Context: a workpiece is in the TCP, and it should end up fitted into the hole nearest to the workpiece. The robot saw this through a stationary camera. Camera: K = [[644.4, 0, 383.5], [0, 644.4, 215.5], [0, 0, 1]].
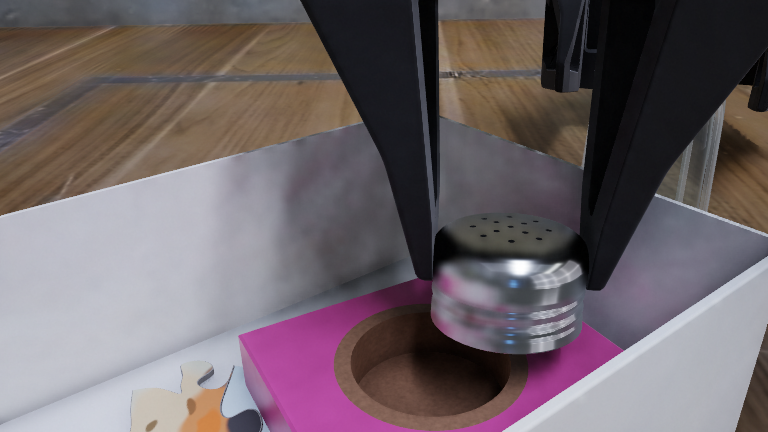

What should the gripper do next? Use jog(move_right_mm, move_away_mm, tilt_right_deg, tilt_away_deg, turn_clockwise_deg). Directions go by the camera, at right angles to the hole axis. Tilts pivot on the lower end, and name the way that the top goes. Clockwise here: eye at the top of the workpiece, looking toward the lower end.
jog(-16.5, -2.5, 0, -9, 0)
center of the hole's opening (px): [430, 358]
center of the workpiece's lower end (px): [504, 316]
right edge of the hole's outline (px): [510, 364]
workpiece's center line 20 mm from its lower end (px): [510, 232]
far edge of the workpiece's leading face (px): [502, 286]
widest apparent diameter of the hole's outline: 160 px
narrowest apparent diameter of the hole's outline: 104 px
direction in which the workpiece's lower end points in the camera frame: [0.00, 0.95, 0.31]
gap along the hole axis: 11.5 mm
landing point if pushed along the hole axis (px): [501, 357]
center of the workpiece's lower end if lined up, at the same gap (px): [430, 318]
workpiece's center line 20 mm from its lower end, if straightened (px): [510, 238]
